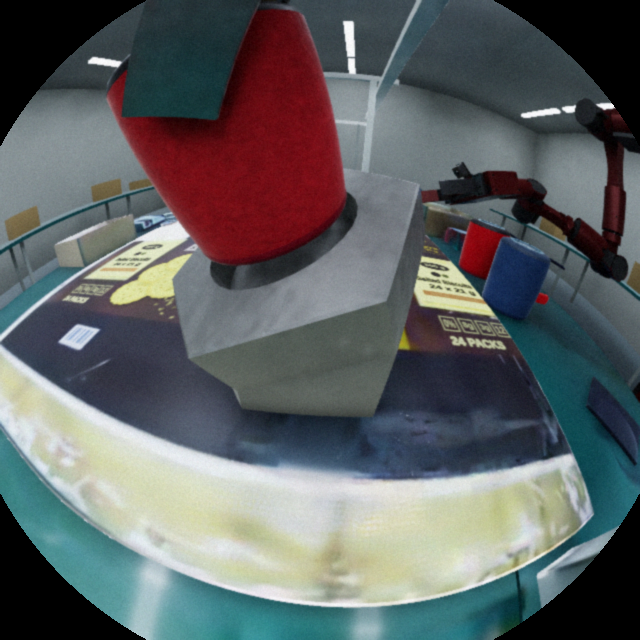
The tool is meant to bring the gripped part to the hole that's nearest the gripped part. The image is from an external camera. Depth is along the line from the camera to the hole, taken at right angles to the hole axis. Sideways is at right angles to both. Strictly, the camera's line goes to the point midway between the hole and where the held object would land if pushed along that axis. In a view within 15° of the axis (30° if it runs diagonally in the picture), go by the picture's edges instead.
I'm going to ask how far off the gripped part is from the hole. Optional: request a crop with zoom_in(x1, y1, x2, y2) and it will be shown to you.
zoom_in(160, 60, 430, 330)
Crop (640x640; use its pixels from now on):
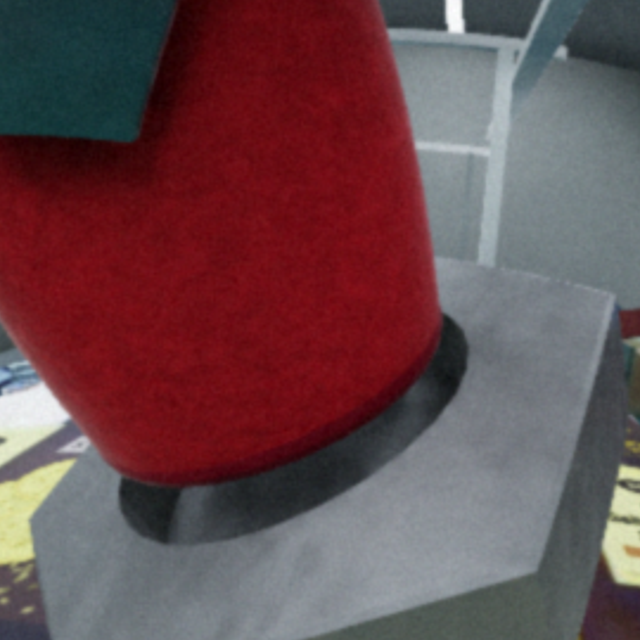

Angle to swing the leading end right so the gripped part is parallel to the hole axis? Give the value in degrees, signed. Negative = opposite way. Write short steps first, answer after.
Leading end at [261, 360]
50 mm back along its center line: [166, 136]
If it were straight, that would be at [141, 147]
The difference has a component of 26.7 px right
At about 5.98 px/mm, that's 26.7 / 5.98 = 4.5 mm
Its tail end leans asin(4.5 / 50) = 5° that way, so its leading end points left
So: 5

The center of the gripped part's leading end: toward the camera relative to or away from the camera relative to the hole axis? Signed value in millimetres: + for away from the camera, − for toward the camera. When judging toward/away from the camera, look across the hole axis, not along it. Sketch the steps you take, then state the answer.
Leading end at [261, 360], hole at [277, 398]
Gap along the axis ≈ 7.2 mm
Pushed straight in, it lands at [276, 387]
Its miss has a component of 10.2 px away from the camera
Scale that way ≈ 2.02 px/mm
Offset = 10.2 / 2.02 = 5.0 mm
So: 5.0

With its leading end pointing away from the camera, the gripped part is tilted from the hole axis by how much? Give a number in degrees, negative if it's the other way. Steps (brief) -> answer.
If it were straight, the gripped part would be seen about 68° from end-on
It's seen about 62° from end-on
Its tail end leans 68 - 62 = 6° toward the camera, so its leading end points away from the camera
So: 6
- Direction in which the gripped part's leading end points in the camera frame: [0.22, 0.53, 0.82]
